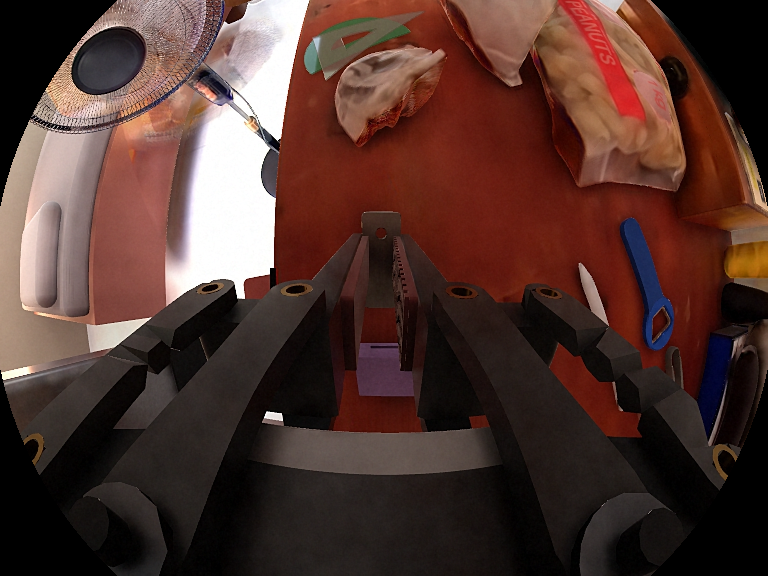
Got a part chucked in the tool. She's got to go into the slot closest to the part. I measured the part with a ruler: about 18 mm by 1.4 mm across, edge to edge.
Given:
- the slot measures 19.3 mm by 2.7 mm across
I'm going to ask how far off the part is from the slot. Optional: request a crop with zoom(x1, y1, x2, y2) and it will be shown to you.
zoom(290, 200, 490, 400)
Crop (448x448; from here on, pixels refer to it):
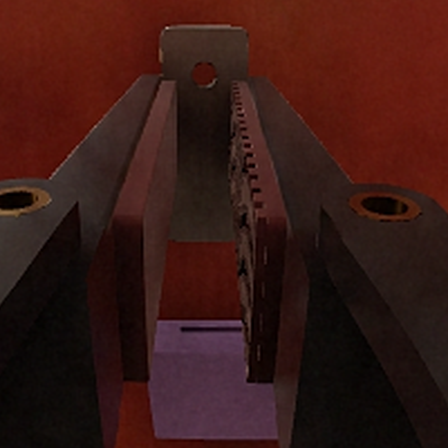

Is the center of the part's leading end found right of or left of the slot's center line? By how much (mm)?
Left, 2.3 mm

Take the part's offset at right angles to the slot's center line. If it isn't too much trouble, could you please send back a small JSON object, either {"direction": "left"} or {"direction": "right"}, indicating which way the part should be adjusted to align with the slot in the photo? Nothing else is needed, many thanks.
{"direction": "right"}

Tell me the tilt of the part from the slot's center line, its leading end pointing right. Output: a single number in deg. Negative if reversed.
-3

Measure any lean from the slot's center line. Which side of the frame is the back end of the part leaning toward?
Right

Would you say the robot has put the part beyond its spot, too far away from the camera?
No

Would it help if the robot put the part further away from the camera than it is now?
Yes

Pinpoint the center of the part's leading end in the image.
(203, 241)

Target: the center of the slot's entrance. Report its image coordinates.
(218, 329)

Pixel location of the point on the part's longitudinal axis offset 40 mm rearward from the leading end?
(204, 64)

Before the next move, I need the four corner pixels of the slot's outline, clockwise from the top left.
(180, 326), (256, 326), (256, 332), (179, 332)

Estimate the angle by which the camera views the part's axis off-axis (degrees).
64 deg

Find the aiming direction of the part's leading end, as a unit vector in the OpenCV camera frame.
[-0.01, 0.93, 0.37]

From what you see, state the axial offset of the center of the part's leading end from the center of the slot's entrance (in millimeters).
25.7 mm

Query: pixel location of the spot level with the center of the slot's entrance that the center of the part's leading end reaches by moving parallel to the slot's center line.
(208, 335)
